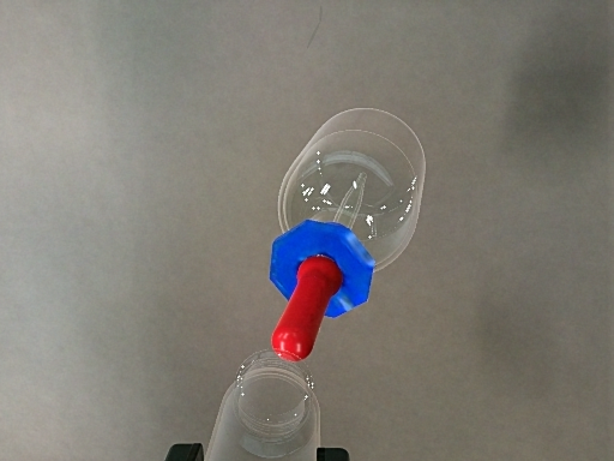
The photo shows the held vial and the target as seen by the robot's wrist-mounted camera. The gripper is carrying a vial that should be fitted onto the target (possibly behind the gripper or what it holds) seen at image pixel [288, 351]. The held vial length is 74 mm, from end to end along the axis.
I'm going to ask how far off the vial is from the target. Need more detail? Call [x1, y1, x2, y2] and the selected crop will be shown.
[190, 291, 360, 461]
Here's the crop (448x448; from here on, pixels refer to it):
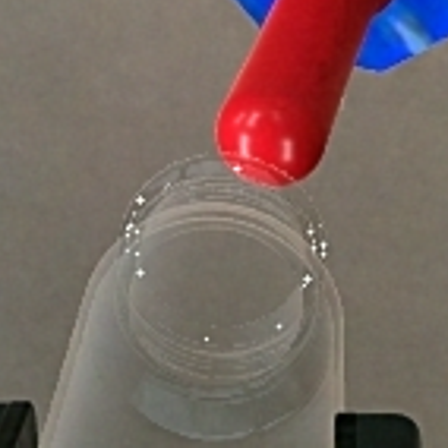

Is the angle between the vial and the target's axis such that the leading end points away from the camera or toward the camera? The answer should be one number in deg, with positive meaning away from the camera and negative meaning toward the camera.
20

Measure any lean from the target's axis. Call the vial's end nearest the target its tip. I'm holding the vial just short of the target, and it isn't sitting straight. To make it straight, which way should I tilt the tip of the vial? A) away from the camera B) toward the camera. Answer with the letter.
B

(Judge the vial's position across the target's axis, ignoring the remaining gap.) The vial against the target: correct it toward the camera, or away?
toward the camera

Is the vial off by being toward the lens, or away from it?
Away from the lens, 8.5 mm.

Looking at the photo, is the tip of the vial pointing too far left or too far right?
It's pointing too far left.

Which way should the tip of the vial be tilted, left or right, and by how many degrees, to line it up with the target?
Right, 6 degrees
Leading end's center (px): [223, 248]
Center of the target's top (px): [259, 161]
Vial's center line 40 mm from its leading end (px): [195, 440]
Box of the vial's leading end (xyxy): [118, 149, 328, 344]
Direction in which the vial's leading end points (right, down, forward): [0.02, -0.21, 0.98]
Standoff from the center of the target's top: 6.0 mm
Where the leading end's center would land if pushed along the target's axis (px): [238, 214]
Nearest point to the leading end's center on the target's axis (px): [245, 195]
